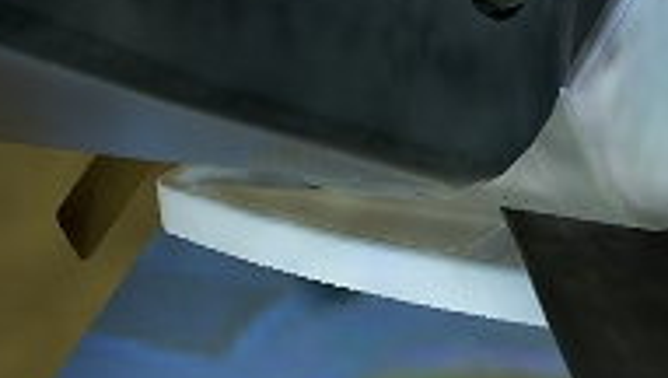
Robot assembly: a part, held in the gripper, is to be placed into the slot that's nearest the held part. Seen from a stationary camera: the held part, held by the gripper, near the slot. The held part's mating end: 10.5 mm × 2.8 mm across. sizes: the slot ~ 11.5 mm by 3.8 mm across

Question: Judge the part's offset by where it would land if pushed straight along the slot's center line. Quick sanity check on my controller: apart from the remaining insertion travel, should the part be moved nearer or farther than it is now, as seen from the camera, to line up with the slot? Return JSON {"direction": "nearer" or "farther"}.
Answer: {"direction": "nearer"}

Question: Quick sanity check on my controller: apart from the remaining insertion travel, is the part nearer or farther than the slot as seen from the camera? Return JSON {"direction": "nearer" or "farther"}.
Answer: {"direction": "farther"}
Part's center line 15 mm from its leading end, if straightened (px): (404, 227)
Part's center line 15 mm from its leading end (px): (403, 228)

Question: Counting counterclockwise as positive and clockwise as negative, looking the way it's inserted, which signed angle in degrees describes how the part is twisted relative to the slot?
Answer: -25°
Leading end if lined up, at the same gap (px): (158, 165)
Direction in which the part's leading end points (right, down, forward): [-0.85, -0.13, 0.51]
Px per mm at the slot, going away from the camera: 12.2
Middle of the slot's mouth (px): (124, 160)

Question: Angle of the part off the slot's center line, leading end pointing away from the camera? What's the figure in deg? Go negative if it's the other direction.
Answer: 0
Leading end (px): (167, 195)
